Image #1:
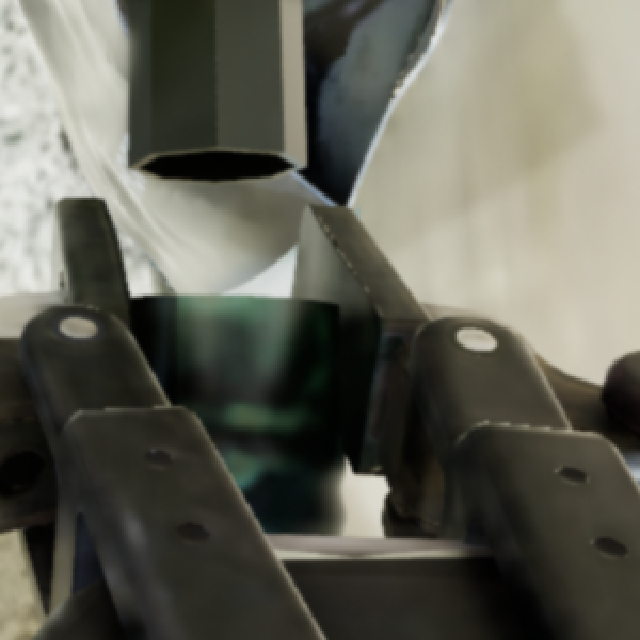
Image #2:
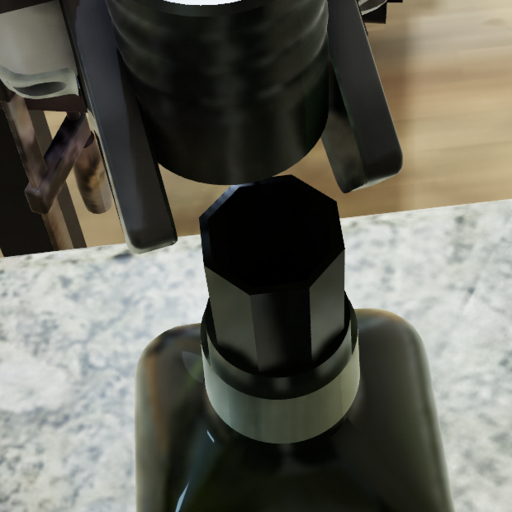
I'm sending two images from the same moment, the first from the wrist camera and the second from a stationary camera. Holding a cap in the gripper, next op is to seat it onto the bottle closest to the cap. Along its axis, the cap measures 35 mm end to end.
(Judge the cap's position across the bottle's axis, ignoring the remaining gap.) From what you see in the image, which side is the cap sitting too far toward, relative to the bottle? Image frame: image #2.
The left
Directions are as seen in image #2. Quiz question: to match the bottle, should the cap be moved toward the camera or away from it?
Toward it
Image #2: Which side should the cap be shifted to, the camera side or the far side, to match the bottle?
The camera side, 10 mm.
